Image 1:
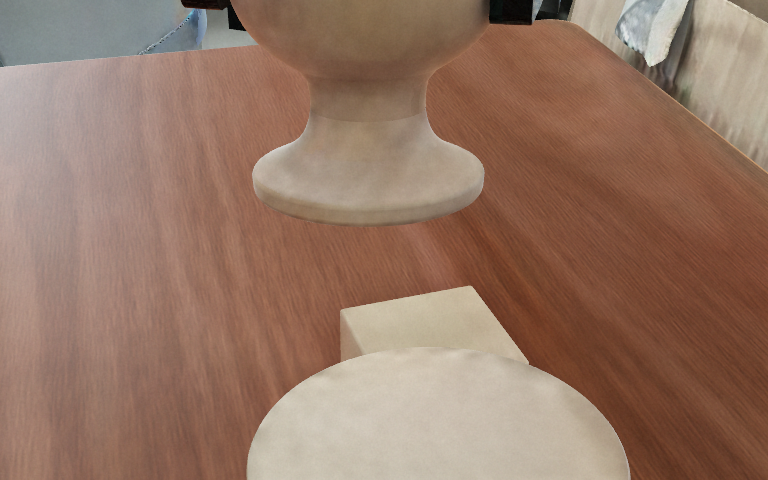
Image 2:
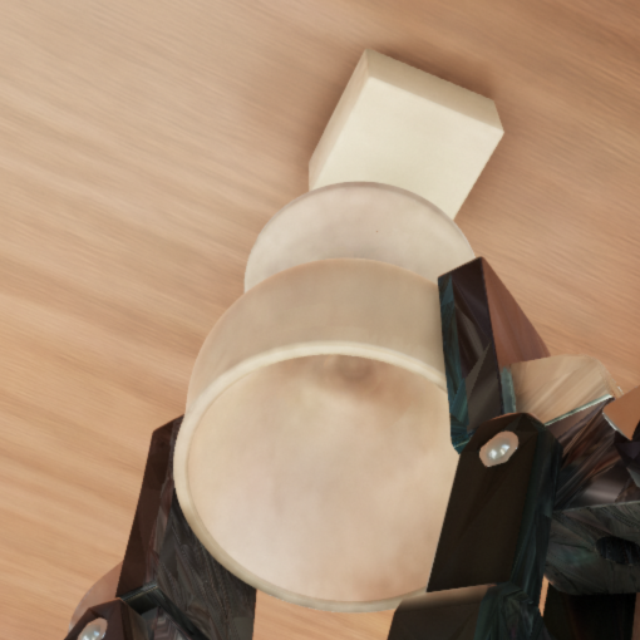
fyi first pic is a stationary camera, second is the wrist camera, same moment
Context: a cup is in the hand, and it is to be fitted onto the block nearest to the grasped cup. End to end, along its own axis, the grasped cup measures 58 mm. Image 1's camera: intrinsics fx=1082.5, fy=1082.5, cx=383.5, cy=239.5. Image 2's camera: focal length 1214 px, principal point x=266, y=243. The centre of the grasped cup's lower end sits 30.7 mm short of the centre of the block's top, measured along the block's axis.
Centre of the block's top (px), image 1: x=431, y=333
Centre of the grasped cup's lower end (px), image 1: x=368, y=187
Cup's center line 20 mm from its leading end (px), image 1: x=367, y=79
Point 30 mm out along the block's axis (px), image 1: x=433, y=195
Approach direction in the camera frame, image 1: [0.01, 0.87, 0.49]
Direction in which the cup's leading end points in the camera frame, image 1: [0.01, 0.93, 0.38]
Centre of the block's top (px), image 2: x=405, y=165
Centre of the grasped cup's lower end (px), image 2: x=362, y=284
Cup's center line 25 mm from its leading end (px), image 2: x=353, y=359
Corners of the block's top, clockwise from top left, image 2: x=369, y=75, x=507, y=131, x=438, y=248, x=306, y=198
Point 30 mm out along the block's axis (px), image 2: x=416, y=246
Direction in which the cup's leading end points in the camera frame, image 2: [0.13, -0.45, 0.88]
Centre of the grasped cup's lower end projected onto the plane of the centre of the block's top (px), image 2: x=357, y=198
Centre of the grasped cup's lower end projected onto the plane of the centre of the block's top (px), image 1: x=370, y=328
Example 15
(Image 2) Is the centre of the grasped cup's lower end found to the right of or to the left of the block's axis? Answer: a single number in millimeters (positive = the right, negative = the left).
-10.1
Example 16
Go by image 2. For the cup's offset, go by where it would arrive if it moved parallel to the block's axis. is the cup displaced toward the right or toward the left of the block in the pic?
toward the left
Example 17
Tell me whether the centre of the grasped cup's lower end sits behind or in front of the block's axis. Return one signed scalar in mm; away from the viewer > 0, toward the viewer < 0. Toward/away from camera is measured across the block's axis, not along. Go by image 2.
+6.4
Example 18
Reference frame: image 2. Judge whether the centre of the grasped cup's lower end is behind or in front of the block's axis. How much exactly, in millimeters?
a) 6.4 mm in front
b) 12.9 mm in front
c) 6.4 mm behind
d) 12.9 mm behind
c
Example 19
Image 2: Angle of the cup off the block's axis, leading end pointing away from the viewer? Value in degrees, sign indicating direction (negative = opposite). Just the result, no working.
+6
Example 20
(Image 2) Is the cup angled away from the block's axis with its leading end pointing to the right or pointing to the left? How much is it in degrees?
5° right
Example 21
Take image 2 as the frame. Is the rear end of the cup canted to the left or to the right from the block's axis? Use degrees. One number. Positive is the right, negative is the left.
-5
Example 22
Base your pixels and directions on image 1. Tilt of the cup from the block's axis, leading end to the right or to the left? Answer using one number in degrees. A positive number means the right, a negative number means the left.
0
